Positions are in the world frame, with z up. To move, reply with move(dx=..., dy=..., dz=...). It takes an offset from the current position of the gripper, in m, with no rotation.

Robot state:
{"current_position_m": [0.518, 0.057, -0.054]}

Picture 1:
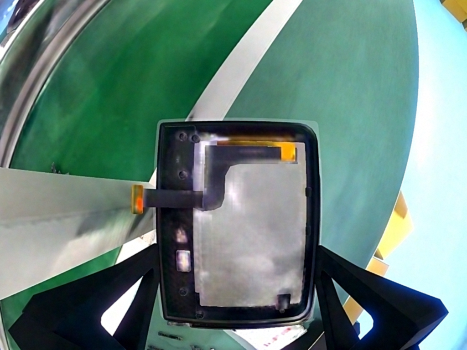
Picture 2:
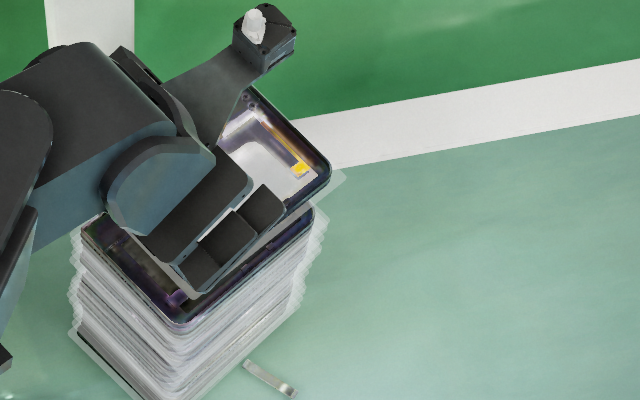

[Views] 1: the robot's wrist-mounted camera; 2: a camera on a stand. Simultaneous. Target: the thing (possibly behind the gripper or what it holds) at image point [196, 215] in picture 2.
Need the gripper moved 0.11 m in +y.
move(dx=0.000, dy=0.110, dz=0.000)
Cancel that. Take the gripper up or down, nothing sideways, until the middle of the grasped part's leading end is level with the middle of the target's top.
move(dx=0.000, dy=0.000, dz=-0.013)
